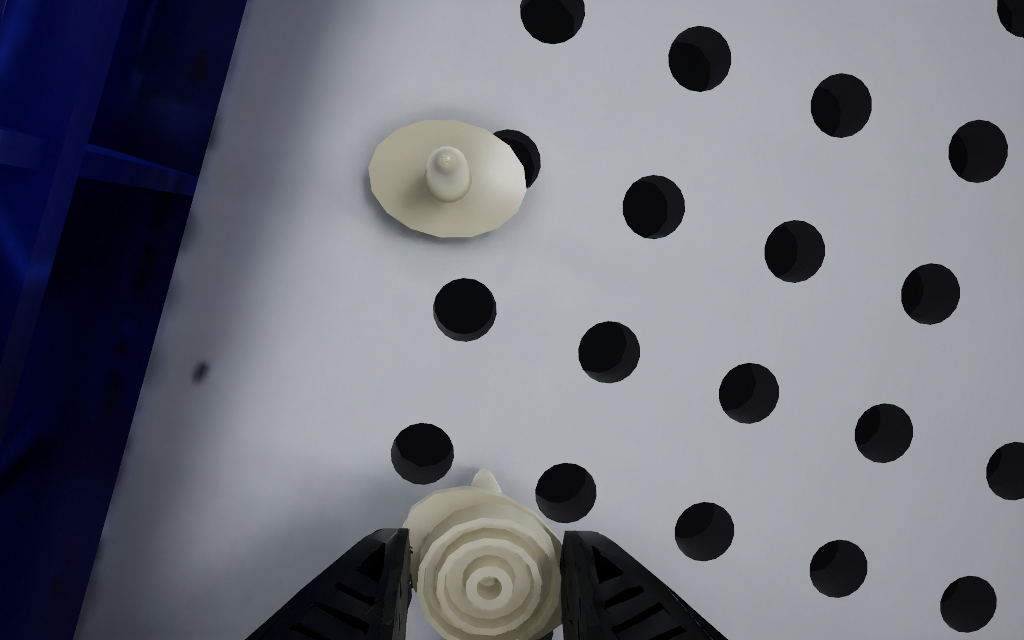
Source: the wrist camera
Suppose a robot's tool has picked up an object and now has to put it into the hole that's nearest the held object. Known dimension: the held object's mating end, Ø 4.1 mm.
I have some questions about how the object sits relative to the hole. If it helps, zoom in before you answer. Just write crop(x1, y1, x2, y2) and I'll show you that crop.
crop(340, 300, 680, 640)
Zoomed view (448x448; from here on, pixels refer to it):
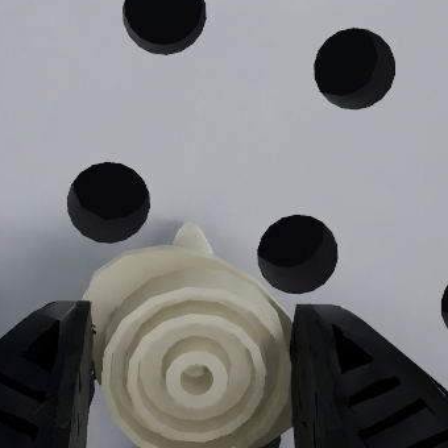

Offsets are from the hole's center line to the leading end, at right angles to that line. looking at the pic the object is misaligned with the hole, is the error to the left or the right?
to the right

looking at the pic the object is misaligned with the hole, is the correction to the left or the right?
to the left

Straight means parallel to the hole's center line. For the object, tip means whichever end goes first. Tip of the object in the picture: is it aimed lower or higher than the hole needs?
higher

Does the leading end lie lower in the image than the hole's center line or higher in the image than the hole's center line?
lower

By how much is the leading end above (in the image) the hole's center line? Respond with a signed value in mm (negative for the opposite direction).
-2

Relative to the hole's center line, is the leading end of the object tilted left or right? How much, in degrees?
right, 1.1 degrees

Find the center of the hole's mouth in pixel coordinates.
x=108, y=202

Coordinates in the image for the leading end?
x=189, y=221

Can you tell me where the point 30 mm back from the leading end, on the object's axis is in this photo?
x=194, y=334

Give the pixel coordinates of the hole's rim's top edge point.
x=108, y=161

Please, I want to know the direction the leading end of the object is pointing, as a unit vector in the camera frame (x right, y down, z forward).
[-0.05, -0.19, 0.98]

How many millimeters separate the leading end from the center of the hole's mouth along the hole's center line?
Can't tell exactly from nearly end-on: probably 0 to 10 mm. A side view would help.

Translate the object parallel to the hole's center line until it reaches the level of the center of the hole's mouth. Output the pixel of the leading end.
x=188, y=216

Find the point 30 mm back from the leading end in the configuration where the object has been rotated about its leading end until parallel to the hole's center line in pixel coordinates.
x=200, y=306
